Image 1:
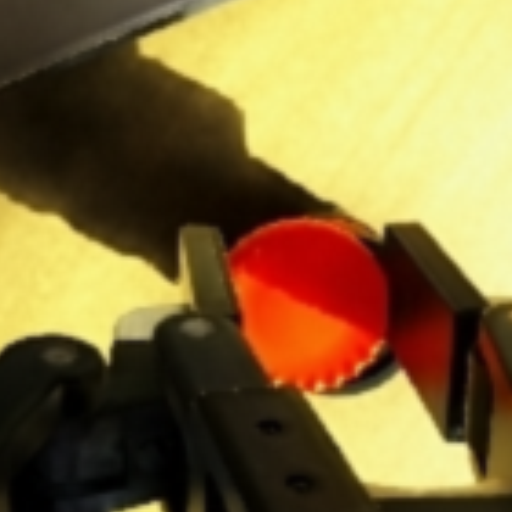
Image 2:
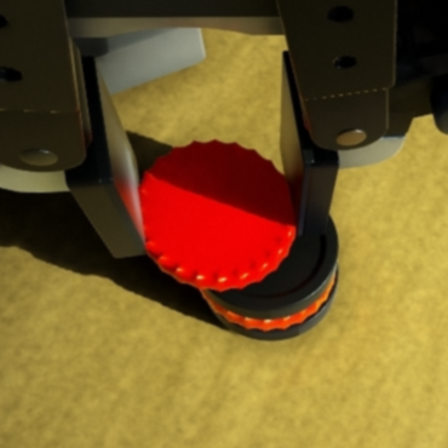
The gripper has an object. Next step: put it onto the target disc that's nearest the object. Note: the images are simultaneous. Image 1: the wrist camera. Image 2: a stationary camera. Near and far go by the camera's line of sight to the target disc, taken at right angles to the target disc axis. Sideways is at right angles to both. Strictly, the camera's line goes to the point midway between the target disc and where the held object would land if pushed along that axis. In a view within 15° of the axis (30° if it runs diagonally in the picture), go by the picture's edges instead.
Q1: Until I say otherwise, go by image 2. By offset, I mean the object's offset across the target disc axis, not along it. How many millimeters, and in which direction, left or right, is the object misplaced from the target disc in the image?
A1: 8.6 mm, left
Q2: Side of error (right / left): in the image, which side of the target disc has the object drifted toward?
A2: Left
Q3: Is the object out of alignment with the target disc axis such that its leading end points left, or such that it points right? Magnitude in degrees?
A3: left, 1°
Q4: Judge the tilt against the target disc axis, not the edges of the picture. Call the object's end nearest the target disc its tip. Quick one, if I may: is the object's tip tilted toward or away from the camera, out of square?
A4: Away
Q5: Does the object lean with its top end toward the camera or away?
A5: toward
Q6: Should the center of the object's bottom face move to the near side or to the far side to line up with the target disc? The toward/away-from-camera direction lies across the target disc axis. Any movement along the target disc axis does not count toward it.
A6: near side
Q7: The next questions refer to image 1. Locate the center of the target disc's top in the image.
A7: (340, 317)
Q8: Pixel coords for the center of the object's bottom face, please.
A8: (296, 299)
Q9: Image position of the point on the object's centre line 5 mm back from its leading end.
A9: (301, 310)
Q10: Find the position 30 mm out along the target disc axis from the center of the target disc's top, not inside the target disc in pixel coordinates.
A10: (380, 387)
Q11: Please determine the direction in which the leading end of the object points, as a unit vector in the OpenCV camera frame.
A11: [-0.01, -0.21, 0.98]
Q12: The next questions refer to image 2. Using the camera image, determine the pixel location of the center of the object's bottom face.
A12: (219, 221)
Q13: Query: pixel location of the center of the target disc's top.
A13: (264, 241)
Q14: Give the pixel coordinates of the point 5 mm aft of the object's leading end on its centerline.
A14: (217, 211)
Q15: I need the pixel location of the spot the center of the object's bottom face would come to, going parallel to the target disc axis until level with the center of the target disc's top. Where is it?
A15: (220, 227)
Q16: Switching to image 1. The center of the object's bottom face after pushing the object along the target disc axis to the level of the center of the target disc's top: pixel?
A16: (293, 295)
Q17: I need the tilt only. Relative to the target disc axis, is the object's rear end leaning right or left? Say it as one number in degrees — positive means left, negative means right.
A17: 0
